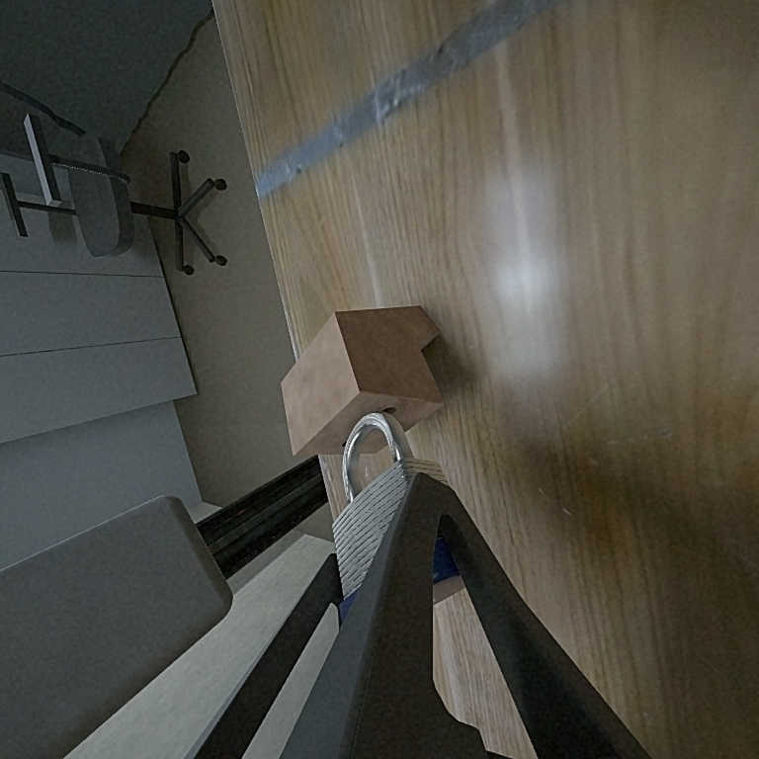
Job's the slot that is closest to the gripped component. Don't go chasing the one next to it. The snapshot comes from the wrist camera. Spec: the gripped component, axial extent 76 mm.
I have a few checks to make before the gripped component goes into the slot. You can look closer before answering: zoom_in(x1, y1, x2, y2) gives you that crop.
zoom_in(240, 350, 480, 590)
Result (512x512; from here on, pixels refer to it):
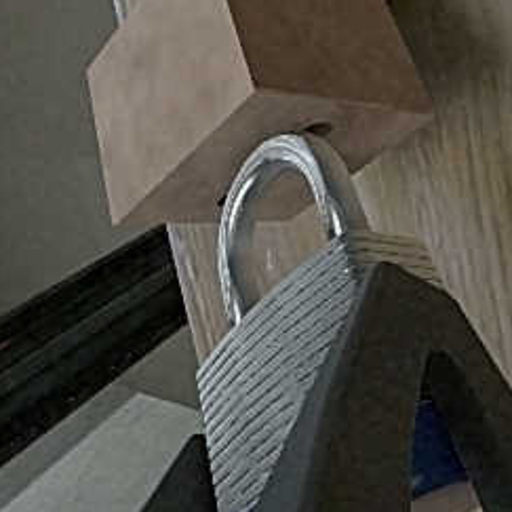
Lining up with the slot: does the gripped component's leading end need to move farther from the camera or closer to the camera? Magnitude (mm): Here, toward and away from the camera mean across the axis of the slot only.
Farther, 15.5 mm
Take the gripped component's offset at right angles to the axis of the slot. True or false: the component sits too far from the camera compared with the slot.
False
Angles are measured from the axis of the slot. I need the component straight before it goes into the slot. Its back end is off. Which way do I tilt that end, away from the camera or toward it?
Away from the camera.
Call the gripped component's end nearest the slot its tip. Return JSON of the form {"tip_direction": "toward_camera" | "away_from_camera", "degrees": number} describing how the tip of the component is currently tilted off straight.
{"tip_direction": "away_from_camera", "degrees": 13}
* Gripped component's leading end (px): (258, 153)
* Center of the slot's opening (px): (271, 167)
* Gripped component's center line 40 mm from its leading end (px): (307, 322)
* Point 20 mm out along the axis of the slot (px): (295, 245)
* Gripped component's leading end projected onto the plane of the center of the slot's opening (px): (256, 145)
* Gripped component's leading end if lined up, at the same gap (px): (273, 175)
